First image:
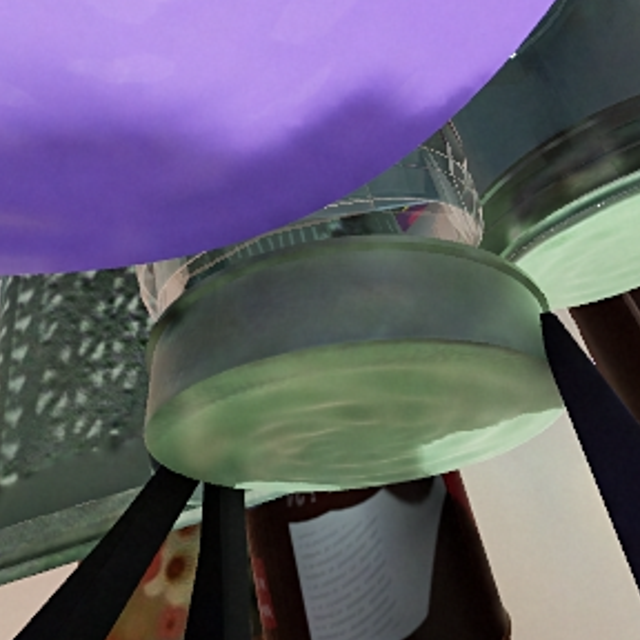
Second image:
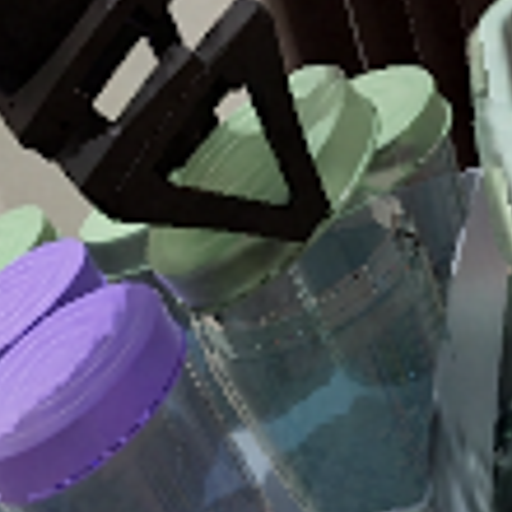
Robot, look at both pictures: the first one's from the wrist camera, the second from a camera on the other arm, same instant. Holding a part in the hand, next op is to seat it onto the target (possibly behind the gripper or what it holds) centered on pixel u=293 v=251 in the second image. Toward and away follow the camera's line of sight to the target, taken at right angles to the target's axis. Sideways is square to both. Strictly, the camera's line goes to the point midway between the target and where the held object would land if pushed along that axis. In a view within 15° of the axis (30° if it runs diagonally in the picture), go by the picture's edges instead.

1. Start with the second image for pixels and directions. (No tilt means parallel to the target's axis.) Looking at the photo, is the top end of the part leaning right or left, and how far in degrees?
Left, 19°
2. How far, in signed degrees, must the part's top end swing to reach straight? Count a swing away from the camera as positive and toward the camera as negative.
+5°
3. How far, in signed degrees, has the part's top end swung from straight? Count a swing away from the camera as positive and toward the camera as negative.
-5°
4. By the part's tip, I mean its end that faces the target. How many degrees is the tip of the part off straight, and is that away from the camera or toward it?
5°, away from the camera
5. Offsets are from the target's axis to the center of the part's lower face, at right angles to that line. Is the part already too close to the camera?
No
